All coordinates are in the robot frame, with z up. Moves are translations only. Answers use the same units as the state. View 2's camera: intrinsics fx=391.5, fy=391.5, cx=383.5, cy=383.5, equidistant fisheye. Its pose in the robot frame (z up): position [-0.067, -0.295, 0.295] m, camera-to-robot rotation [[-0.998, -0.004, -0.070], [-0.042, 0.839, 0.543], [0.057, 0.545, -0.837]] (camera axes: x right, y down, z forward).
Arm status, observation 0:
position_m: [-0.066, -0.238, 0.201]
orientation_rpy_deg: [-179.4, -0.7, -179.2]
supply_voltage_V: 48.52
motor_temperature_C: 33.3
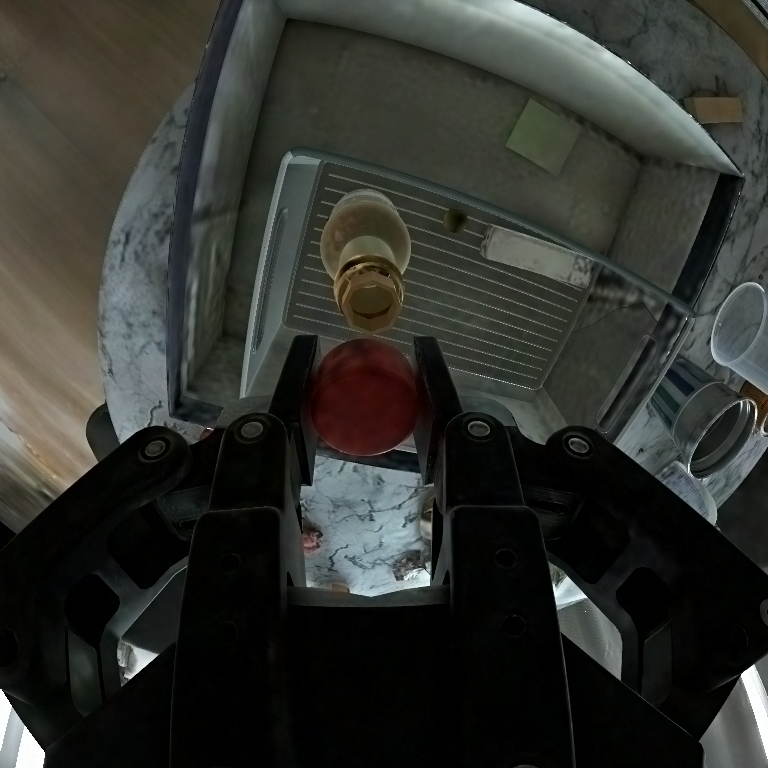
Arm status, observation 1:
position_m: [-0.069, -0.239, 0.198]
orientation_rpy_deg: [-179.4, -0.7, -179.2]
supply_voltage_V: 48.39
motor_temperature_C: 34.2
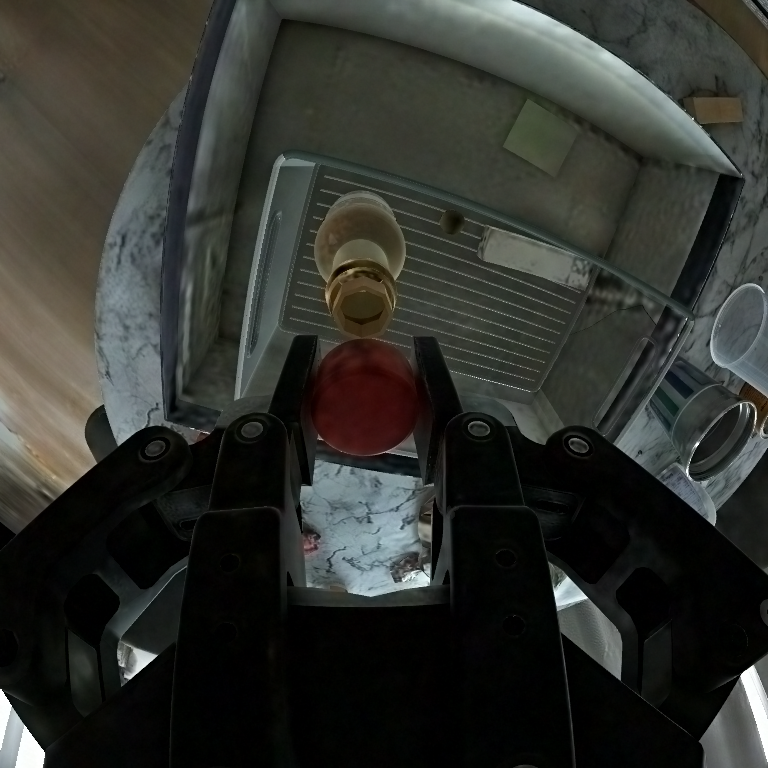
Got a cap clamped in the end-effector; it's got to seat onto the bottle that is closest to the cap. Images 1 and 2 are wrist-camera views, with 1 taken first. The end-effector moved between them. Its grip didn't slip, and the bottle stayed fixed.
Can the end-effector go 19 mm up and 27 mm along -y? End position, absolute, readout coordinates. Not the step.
[-0.069, -0.266, 0.217]
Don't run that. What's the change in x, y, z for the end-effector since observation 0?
[-0.003, -0.001, -0.003]
